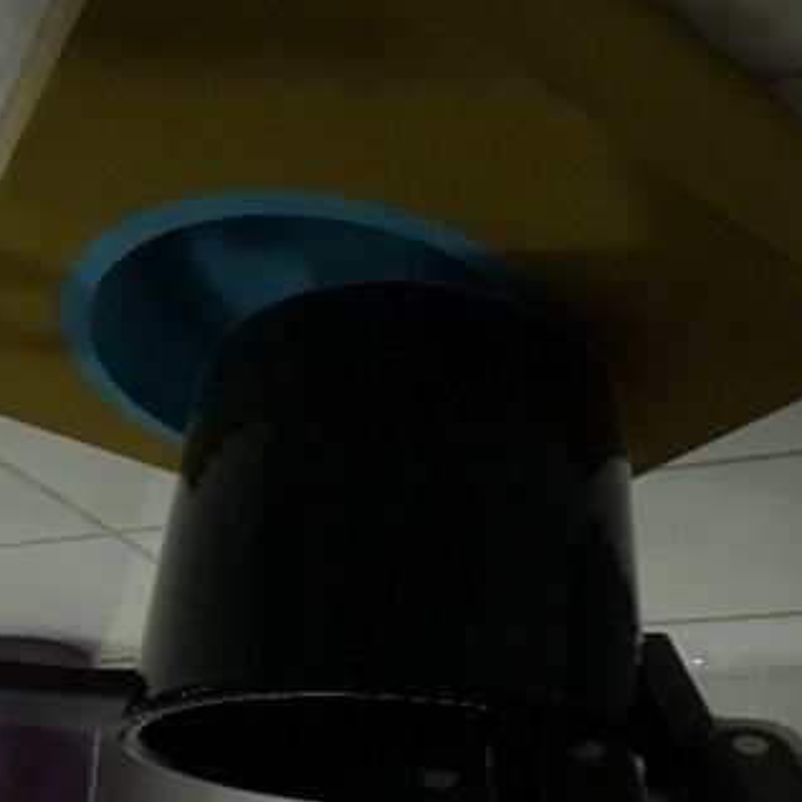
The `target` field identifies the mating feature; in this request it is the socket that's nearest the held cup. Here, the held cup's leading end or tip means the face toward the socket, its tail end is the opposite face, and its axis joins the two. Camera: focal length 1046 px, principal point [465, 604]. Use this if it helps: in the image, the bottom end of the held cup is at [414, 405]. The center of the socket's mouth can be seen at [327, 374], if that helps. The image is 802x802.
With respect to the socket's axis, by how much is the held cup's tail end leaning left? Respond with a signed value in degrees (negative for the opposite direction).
0
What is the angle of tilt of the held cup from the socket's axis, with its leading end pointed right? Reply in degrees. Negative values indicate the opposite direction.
0
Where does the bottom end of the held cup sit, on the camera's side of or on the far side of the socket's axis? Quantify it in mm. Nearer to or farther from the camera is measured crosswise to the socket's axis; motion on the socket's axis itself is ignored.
2.7 mm to the far side
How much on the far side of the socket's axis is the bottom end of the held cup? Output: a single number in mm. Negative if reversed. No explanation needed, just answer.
2.7
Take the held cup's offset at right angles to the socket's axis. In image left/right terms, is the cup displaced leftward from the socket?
No
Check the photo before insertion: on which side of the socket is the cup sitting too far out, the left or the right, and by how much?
The right, 14.8 mm
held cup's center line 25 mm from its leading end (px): [405, 539]
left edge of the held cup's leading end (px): [207, 382]
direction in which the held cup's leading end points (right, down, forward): [0.04, -0.93, 0.36]
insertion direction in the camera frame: [0.05, -0.94, 0.35]
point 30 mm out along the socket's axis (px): [309, 540]
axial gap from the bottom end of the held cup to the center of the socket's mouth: 2.3 mm
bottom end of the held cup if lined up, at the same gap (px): [326, 386]
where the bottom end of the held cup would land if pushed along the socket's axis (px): [415, 393]
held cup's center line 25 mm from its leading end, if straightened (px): [404, 540]
